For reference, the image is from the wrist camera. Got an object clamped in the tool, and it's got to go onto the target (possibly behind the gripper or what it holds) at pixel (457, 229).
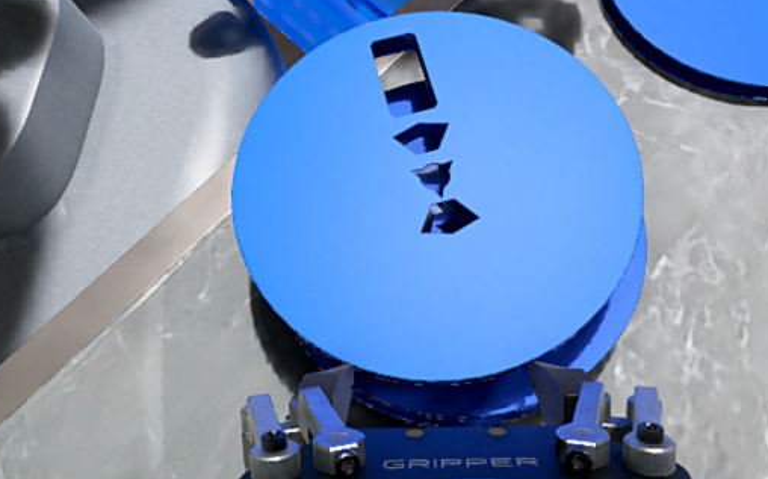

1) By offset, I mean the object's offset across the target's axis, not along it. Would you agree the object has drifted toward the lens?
No
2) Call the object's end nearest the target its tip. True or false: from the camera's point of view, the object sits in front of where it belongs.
False
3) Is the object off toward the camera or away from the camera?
away from the camera
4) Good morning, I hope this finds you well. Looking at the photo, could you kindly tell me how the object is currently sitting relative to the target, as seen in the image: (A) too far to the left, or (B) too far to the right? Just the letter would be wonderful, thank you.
A
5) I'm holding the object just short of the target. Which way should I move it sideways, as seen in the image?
Right.
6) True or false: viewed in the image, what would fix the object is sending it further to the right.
True
